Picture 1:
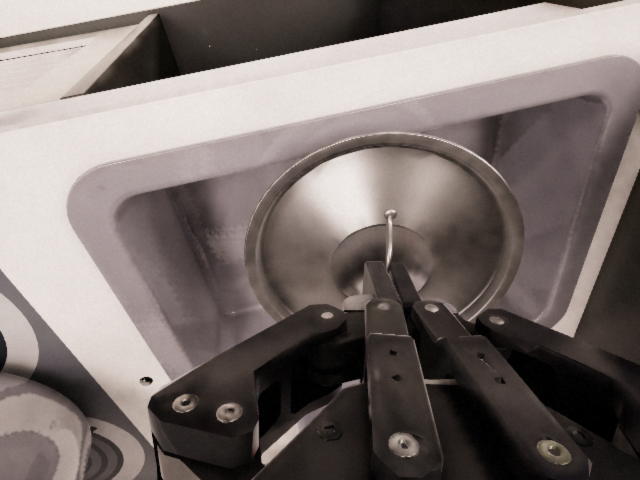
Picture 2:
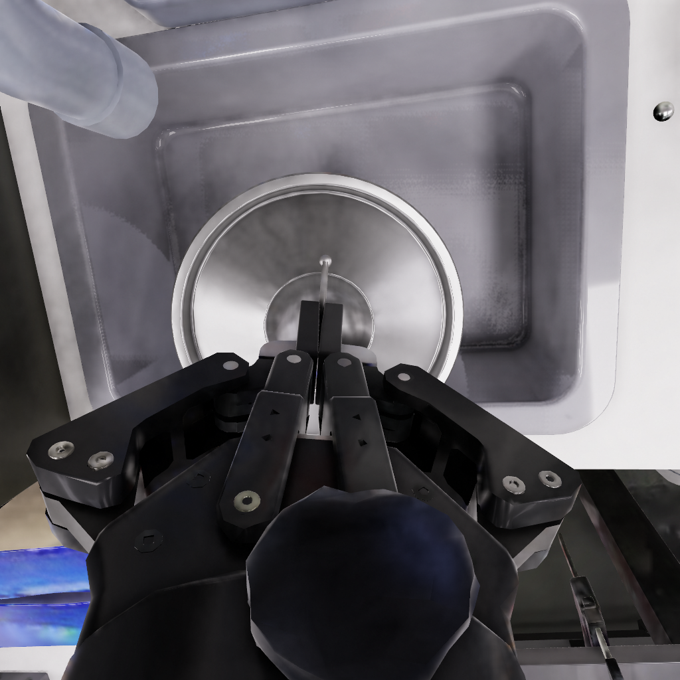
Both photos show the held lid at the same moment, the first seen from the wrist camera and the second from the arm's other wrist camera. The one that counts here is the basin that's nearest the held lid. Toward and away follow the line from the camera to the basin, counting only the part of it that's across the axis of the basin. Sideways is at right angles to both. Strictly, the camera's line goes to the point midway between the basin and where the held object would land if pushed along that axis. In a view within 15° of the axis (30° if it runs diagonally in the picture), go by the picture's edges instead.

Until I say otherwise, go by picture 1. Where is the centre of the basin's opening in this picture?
(379,278)

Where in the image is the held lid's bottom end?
(379,254)

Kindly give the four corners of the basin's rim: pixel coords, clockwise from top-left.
(97,202), (618,87), (545,323), (215,409)

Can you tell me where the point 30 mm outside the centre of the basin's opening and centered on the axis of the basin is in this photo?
(398,319)

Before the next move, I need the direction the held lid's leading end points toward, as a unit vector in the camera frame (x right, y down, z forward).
[0.02, -0.56, 0.83]

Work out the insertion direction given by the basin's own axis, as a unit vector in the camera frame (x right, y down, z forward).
[-0.19, -0.58, 0.79]

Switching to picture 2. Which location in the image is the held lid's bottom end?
(319,321)

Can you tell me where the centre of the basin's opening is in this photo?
(311,242)

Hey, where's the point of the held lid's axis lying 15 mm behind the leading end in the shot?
(319,330)

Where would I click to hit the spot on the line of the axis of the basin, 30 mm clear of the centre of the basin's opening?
(294,245)

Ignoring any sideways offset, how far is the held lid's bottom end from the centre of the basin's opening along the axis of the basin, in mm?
17.9 mm

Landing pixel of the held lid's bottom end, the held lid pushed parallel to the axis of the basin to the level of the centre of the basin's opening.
(327,313)

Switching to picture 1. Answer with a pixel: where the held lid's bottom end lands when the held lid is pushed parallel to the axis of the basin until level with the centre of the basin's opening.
(368,232)

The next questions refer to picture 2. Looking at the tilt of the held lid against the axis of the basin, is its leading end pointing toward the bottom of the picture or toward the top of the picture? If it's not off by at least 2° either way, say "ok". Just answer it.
Up

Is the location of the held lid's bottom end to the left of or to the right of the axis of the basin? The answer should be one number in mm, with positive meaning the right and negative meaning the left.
7.1

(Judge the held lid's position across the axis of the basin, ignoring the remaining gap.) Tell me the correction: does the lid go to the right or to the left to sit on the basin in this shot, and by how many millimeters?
To the left, 7.1 millimeters

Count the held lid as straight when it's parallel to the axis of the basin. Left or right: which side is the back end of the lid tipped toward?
Right

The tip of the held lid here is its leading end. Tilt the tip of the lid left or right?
Right

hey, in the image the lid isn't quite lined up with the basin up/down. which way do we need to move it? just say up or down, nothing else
up
